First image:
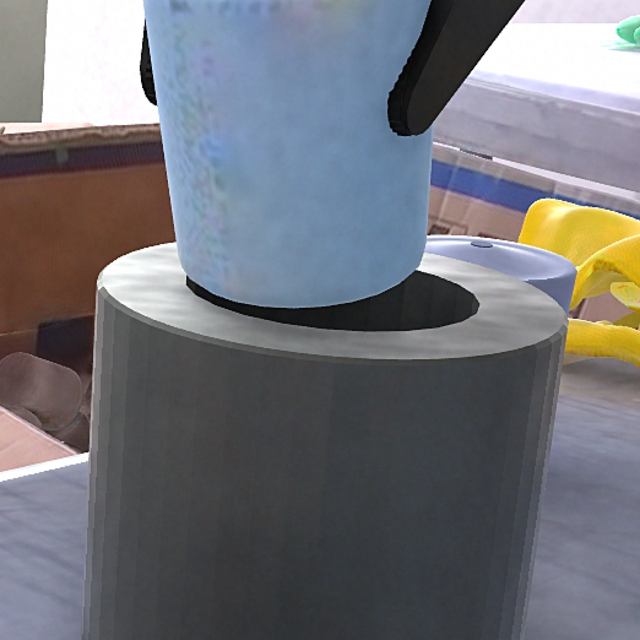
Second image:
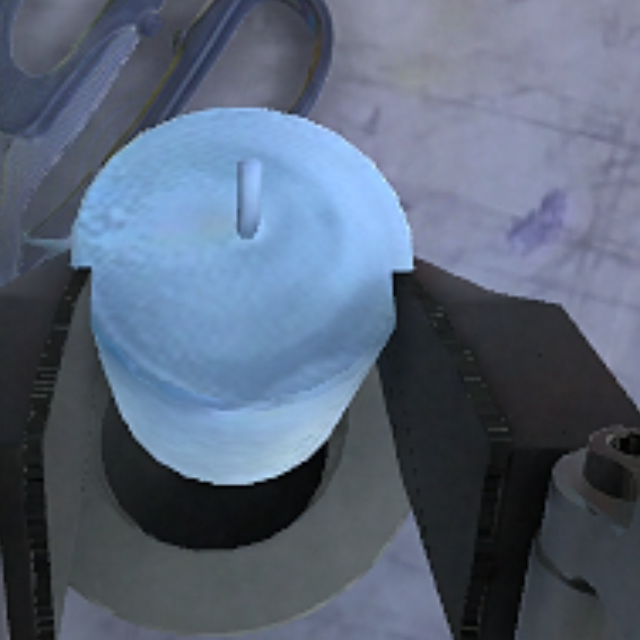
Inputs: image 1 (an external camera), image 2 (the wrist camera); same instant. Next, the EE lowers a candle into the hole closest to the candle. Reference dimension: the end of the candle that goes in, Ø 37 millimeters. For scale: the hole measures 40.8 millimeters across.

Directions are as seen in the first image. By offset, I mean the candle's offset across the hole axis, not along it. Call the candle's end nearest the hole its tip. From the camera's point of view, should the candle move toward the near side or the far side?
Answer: Toward the far side.

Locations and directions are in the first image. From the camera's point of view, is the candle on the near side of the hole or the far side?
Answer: The near side.

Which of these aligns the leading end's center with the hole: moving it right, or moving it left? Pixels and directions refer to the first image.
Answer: right

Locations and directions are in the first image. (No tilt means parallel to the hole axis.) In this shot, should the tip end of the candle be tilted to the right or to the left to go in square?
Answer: It should be tilted to the left.

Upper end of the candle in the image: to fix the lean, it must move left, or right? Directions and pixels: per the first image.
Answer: right

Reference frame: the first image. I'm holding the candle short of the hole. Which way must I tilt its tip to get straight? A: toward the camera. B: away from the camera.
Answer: A

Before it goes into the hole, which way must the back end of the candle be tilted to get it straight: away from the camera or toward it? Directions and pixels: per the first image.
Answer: The back end must be tilted 9° away from the camera.
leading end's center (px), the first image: (302, 262)
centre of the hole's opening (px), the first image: (332, 289)
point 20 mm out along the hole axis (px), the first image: (345, 147)
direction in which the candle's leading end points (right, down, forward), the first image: [0.05, 0.90, 0.43]
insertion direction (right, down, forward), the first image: [-0.07, 0.95, 0.29]
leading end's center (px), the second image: (230, 377)
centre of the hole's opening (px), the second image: (211, 411)
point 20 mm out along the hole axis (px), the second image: (208, 389)
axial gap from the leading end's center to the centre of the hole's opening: 4.1 mm
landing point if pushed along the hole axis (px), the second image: (230, 382)
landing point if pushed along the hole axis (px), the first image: (299, 291)
